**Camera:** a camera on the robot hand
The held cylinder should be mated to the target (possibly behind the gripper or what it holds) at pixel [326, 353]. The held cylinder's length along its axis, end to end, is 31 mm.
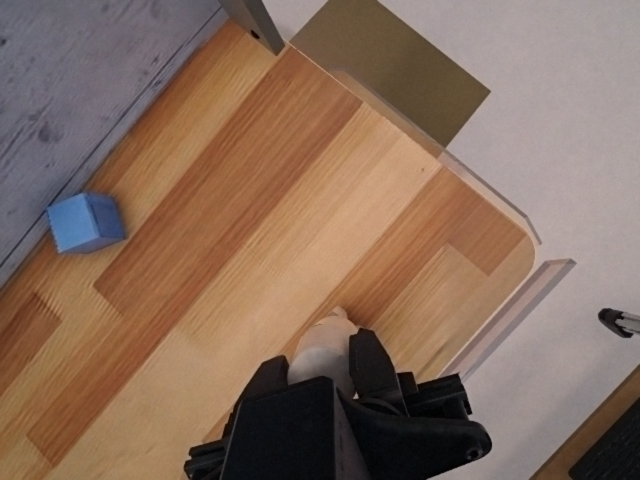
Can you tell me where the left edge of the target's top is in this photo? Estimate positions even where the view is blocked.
[296, 352]

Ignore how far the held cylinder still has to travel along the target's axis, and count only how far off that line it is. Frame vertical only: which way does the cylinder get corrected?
Toward the bottom

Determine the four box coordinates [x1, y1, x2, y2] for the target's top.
[297, 323, 356, 383]

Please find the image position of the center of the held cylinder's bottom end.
[328, 353]

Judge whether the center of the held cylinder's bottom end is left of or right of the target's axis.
right

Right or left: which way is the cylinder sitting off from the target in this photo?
right

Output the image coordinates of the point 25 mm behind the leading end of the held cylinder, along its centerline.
[323, 375]

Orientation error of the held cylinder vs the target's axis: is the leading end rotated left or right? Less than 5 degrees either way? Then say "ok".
ok

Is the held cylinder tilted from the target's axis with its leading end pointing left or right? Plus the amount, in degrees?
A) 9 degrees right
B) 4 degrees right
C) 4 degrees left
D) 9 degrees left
C

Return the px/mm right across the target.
2.1

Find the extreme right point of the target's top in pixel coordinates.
[356, 354]

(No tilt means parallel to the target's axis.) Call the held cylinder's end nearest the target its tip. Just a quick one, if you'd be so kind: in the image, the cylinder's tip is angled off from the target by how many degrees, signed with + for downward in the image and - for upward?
-9°

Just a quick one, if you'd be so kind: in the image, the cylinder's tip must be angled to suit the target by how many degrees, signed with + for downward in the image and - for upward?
+9°

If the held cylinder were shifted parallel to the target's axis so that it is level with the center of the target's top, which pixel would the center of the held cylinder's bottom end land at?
[330, 350]

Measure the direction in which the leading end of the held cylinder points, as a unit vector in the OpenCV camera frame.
[0.09, -0.12, 0.99]

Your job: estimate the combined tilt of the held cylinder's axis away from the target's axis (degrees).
10 degrees
